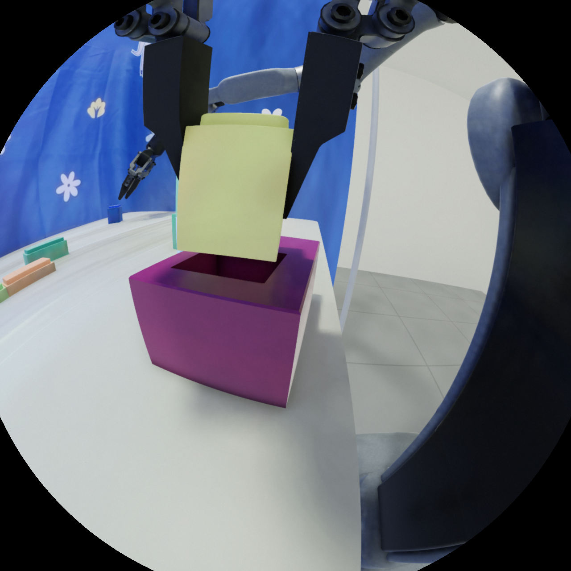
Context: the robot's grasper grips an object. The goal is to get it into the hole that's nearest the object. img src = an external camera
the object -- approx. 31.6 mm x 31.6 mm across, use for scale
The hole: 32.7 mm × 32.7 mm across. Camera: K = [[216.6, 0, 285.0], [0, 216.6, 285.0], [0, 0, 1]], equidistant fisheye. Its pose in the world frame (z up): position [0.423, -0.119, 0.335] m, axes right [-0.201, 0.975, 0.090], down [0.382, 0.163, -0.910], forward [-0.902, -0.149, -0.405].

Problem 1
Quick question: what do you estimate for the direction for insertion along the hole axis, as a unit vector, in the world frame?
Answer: [0.00, 0.00, -1.00]

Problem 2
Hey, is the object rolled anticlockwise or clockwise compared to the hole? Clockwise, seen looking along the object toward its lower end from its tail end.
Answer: anticlockwise

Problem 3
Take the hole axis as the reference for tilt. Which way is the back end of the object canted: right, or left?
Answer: It's canted right.

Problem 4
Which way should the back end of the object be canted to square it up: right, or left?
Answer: It should be canted left.

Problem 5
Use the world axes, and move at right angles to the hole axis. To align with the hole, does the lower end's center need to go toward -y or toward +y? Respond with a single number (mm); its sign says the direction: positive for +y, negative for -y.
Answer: 1

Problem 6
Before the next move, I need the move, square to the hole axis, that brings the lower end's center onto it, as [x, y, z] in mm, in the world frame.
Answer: [2.4, 0.6, 0.0]

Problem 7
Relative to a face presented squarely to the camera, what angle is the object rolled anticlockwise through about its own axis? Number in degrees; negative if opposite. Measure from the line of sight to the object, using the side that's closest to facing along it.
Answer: -12.3

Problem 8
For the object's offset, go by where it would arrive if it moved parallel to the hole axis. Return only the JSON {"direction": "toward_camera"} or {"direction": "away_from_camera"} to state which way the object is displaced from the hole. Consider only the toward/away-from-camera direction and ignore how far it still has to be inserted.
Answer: {"direction": "away_from_camera"}

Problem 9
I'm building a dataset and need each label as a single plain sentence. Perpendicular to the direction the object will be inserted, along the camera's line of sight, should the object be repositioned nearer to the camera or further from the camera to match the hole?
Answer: It should be repositioned nearer to the camera.

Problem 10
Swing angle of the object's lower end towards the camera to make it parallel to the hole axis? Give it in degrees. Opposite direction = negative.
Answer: 1.7

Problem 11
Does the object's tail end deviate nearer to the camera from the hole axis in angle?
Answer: yes
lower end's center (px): (235, 242)
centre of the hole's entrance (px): (234, 259)
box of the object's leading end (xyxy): [176, 230, 280, 262]
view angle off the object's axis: 75.0 deg
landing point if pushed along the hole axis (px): (235, 257)
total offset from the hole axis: 3 mm
